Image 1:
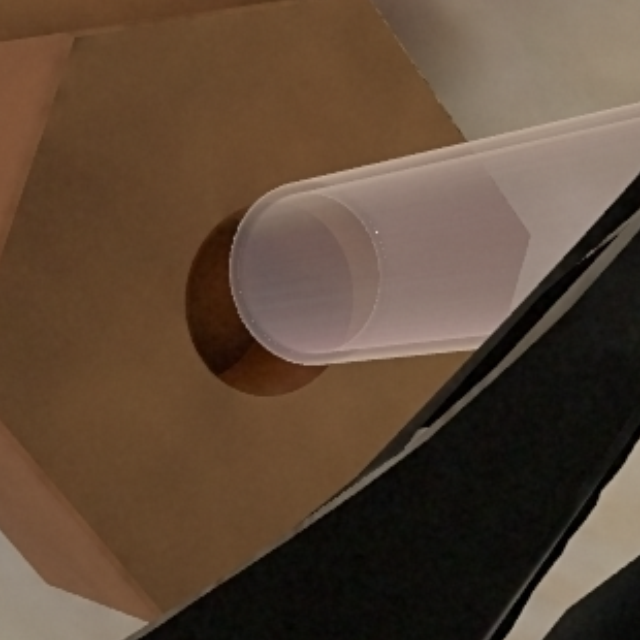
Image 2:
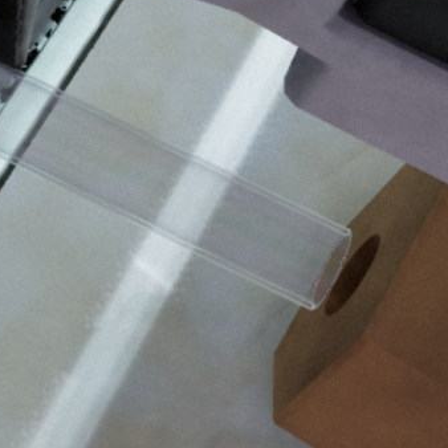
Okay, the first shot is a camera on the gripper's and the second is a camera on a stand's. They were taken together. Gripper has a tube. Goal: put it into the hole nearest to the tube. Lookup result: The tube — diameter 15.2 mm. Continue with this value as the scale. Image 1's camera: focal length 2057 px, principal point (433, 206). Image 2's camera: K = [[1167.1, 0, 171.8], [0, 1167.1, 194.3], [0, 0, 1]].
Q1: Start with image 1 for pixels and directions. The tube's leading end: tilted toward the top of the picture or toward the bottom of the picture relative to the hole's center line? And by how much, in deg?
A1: 7 deg down

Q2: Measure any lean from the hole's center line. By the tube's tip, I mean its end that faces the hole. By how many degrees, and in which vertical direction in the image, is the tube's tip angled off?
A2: 7° down
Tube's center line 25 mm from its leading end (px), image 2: (198, 205)

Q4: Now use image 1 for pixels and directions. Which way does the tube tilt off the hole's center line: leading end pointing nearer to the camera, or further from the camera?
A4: Further

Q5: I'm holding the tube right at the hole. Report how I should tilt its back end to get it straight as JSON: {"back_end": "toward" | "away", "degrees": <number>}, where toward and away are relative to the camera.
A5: {"back_end": "away", "degrees": 2}
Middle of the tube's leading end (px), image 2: (331, 270)
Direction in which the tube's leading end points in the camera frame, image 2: [0.90, 0.44, 0.03]
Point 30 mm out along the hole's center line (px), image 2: (201, 178)
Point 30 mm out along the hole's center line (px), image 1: (484, 317)
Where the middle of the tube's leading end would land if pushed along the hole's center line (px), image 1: (292, 271)
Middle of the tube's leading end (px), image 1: (310, 273)
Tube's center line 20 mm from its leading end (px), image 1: (444, 250)
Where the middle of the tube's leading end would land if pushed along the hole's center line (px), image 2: (345, 279)
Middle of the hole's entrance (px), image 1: (271, 299)
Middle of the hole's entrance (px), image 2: (352, 274)
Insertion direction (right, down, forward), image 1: [-0.57, -0.01, 0.82]

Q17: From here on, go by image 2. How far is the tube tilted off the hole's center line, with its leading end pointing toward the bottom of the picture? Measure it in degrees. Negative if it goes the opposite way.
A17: -7

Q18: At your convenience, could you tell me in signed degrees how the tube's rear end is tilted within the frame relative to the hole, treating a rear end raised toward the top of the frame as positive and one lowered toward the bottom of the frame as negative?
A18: -7°
